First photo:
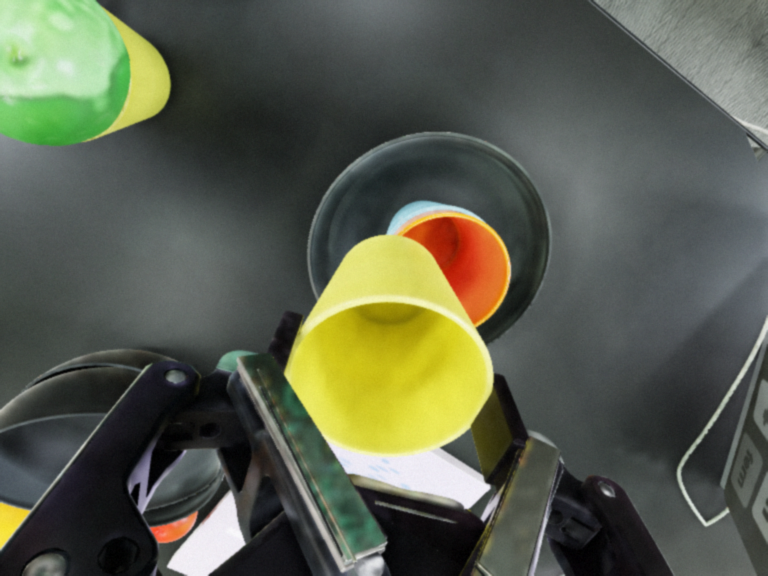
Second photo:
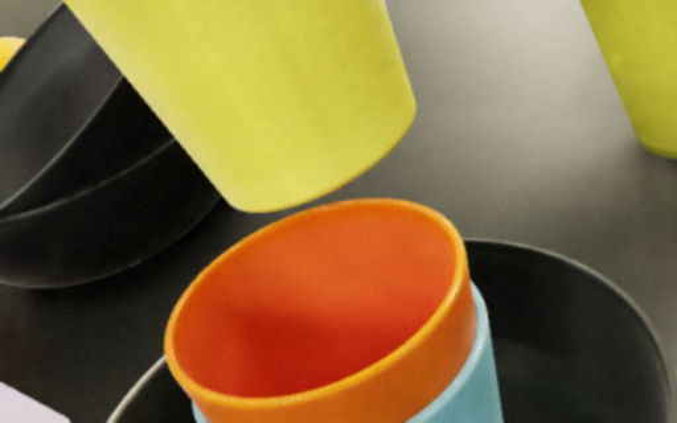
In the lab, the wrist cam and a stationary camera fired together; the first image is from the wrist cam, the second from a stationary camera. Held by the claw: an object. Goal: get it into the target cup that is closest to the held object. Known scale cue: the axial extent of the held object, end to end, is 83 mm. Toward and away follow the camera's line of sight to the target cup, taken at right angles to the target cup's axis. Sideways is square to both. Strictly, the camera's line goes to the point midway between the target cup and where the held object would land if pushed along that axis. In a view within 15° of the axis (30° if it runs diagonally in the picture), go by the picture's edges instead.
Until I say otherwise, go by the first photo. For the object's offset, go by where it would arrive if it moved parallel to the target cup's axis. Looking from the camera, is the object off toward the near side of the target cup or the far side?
Near side

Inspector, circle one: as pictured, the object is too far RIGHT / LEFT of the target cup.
Left

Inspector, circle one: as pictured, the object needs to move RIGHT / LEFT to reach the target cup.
Right

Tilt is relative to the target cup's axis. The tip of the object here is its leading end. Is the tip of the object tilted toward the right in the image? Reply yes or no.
yes

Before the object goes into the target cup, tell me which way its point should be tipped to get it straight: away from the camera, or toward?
Away

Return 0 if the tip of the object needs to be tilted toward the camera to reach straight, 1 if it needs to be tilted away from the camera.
1

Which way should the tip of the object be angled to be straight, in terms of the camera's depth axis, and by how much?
Away from the camera, 6°
